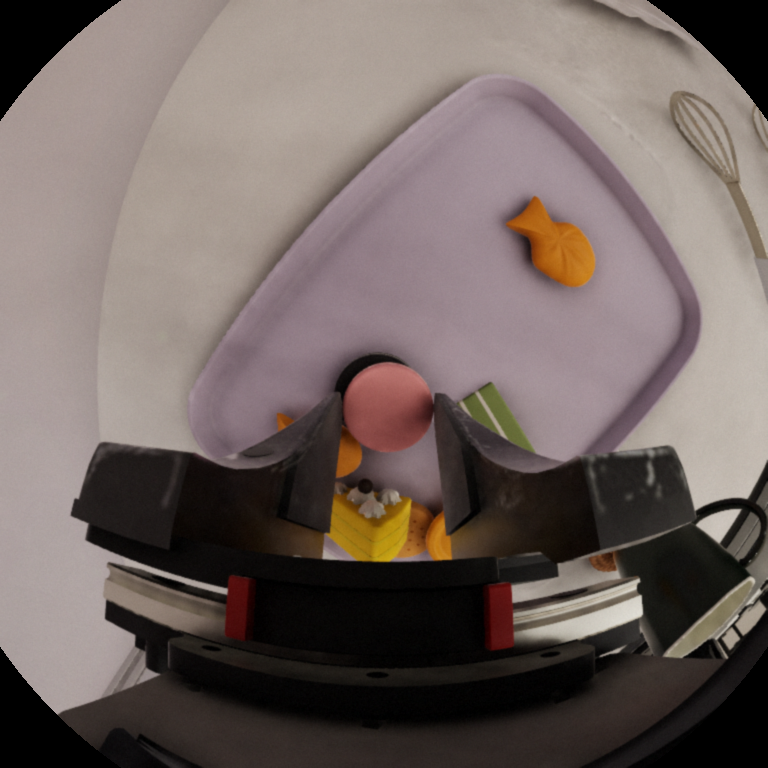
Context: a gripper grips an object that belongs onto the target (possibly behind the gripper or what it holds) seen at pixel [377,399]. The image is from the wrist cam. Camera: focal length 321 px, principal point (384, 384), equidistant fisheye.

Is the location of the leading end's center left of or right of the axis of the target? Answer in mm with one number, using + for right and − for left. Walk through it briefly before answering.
Leading end at (388, 404), target at (377, 399)
Gap along the axis ≈ 5.2 mm
Pushed straight on, it lands at (388, 401)
Its miss has a component of 12.0 px right
Scale that way ≈ 1.9 px/mm
Offset = 12.0 / 1.9 = 6.3 mm
Answer: 6.3

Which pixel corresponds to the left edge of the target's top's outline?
(333, 390)

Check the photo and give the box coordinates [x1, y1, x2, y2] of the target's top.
[334, 355, 420, 439]

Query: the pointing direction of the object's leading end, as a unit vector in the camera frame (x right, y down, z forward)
[0.03, -0.20, 0.98]

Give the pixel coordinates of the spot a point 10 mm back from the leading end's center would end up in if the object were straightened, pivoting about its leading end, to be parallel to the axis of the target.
(387, 411)
